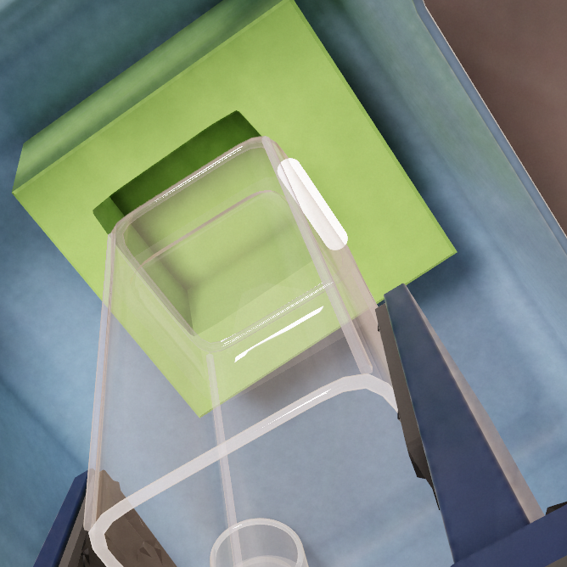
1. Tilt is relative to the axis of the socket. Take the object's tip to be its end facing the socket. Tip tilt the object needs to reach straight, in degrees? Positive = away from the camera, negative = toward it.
+7°
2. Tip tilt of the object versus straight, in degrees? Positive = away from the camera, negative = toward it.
-7°
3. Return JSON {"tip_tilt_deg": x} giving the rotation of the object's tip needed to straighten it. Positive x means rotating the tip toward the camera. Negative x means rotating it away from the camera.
{"tip_tilt_deg": -7}
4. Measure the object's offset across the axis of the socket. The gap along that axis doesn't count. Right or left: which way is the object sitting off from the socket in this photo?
right
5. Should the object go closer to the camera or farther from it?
Farther
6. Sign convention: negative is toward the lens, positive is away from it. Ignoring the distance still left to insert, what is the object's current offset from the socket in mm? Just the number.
-8
